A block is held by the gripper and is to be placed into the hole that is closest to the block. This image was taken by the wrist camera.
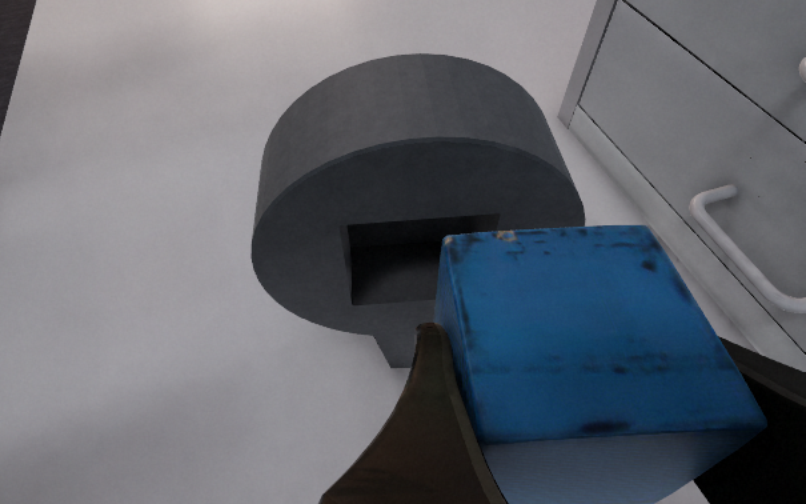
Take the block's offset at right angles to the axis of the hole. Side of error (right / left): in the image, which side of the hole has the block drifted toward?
Right
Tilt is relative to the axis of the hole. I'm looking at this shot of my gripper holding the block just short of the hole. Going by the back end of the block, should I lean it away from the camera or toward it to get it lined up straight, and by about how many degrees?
Away from the camera, 6.0°
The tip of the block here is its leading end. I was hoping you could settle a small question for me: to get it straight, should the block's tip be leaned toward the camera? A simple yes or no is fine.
Yes
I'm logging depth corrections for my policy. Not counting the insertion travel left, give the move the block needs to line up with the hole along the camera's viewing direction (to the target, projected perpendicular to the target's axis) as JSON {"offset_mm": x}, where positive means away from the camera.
{"offset_mm": 21.2}
